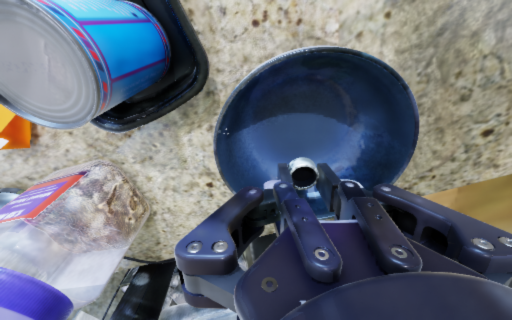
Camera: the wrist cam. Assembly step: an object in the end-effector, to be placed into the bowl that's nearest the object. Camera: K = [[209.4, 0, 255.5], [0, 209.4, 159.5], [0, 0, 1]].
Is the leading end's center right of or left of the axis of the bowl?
left

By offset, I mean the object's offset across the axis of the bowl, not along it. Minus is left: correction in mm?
10.1 mm

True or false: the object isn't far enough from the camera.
True

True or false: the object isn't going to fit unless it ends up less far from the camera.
False
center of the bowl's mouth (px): (310, 157)
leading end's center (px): (301, 170)
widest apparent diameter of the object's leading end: 30 px
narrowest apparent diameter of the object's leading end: 25 px
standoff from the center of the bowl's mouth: 23.3 mm
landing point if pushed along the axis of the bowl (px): (297, 154)
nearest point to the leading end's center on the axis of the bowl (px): (315, 173)
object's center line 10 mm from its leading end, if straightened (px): (302, 177)
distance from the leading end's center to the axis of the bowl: 12.0 mm
